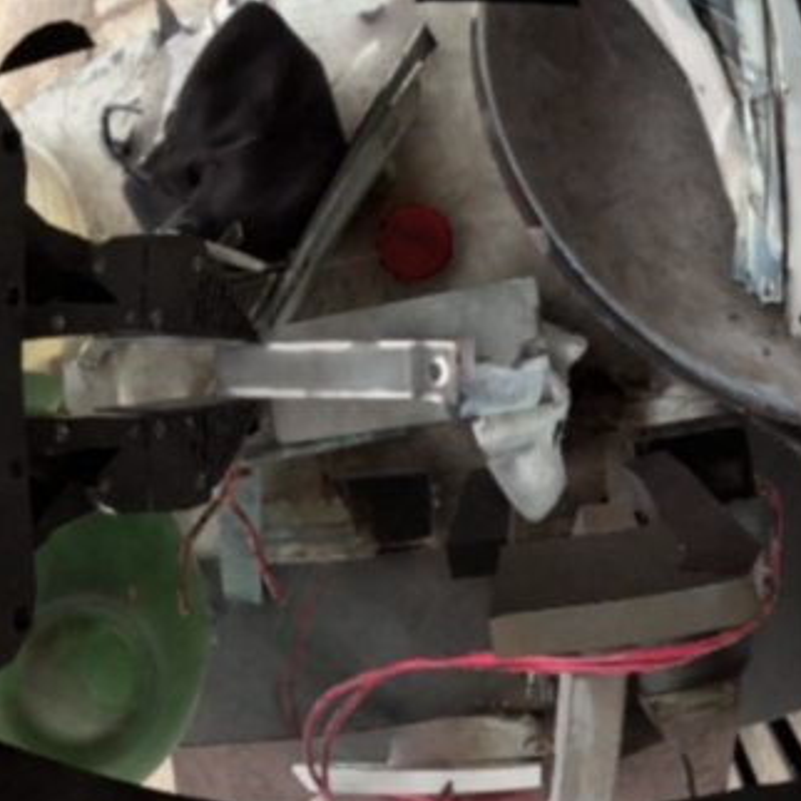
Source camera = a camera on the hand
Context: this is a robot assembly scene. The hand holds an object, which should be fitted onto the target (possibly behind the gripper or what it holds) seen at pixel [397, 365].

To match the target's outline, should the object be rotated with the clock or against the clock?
against
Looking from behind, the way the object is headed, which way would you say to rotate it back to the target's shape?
Counterclockwise.
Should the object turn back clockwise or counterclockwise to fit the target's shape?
counterclockwise
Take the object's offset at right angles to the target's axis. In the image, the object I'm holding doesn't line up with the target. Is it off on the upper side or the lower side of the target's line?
upper
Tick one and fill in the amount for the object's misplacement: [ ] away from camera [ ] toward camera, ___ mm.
Away from camera, 11.8 mm
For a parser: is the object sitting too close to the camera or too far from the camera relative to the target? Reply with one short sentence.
It is too far from the camera.
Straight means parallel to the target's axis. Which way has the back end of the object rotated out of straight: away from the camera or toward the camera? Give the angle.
Toward the camera, 8.0°
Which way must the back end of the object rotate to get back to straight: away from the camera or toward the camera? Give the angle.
Away from the camera, 8.0°
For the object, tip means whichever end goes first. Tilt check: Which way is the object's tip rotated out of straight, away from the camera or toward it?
The tip is rotated 8.0° away from the camera.
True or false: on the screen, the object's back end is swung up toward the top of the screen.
False
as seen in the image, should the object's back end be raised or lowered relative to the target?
it should be raised.
